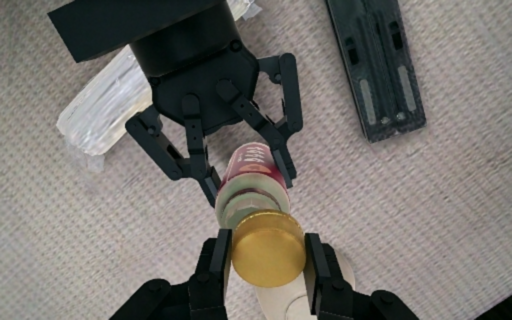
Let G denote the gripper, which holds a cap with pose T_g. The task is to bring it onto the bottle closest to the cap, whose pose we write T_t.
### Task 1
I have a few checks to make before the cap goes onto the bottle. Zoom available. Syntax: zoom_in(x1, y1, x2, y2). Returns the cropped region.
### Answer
zoom_in(190, 160, 350, 320)
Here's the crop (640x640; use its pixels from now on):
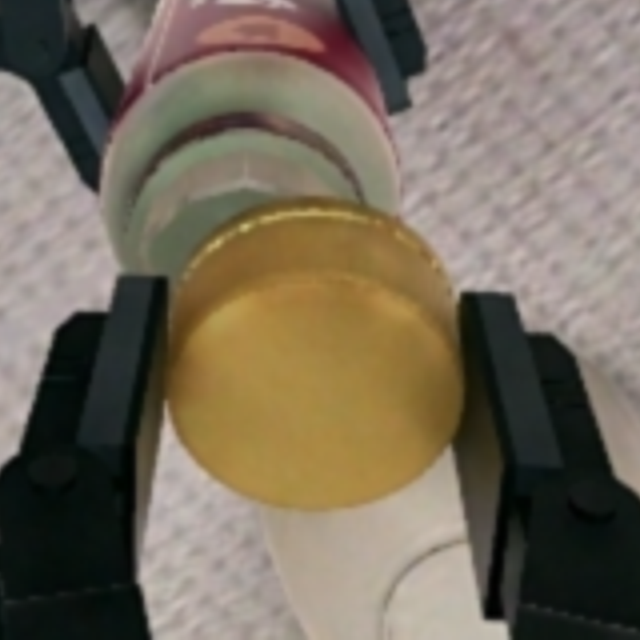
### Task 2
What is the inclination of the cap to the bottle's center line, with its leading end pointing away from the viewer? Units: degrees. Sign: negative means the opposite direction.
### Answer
-12
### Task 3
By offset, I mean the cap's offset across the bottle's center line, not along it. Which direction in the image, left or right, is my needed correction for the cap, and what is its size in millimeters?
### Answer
Left, 9.7 mm
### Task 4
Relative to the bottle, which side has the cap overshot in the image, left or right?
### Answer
Right
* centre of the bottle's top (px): x=246, y=290
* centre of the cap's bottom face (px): x=313, y=315
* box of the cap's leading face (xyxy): [173, 195, 455, 425]
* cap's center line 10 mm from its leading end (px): x=314, y=362
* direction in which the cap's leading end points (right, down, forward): [0.03, -0.42, 0.91]
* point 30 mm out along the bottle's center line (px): x=241, y=394
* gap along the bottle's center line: 8.5 mm
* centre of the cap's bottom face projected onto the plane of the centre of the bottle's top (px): x=311, y=289
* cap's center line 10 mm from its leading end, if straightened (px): x=315, y=349
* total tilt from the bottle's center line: 12°
